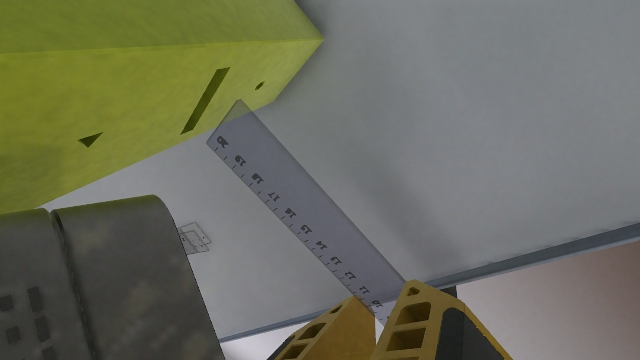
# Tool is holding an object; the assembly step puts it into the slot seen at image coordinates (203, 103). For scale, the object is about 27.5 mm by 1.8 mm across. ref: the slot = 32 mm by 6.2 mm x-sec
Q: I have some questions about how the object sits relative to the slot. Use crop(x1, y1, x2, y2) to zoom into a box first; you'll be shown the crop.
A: crop(80, 0, 410, 330)
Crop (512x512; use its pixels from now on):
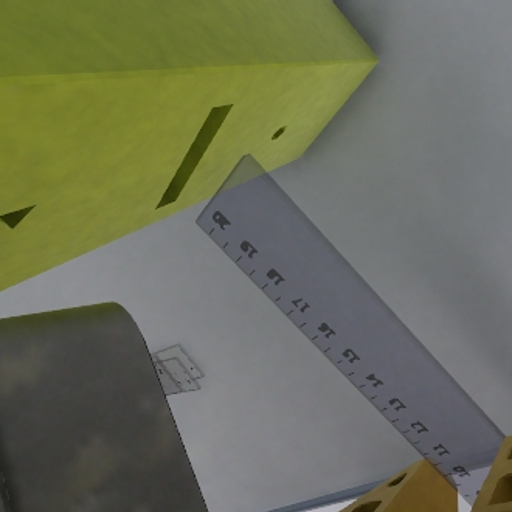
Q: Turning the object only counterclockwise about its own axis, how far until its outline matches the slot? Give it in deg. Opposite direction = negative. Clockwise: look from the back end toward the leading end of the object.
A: 1
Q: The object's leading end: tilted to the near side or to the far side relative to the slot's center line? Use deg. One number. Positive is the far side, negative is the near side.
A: -1
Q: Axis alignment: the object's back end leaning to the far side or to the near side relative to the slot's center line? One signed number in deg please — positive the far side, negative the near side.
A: 1
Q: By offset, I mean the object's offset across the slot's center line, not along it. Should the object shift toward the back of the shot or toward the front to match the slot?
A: Toward the front
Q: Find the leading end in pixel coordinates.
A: (219, 189)
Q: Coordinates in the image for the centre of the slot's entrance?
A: (191, 161)
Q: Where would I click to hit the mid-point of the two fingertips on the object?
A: (477, 458)
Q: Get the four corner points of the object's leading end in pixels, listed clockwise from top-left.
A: (244, 153), (248, 151), (198, 219), (194, 221)
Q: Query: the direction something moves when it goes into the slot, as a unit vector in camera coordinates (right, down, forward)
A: [-0.67, -0.73, -0.15]
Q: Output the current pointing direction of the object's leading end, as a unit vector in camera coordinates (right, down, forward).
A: [-0.66, -0.73, -0.17]
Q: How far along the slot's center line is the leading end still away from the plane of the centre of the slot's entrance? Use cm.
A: 0.48 cm
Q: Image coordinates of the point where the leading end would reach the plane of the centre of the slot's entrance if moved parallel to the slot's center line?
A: (205, 174)
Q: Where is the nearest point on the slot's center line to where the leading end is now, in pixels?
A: (207, 178)
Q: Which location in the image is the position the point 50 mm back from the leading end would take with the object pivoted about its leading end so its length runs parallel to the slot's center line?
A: (355, 332)
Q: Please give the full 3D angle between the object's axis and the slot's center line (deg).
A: 1°
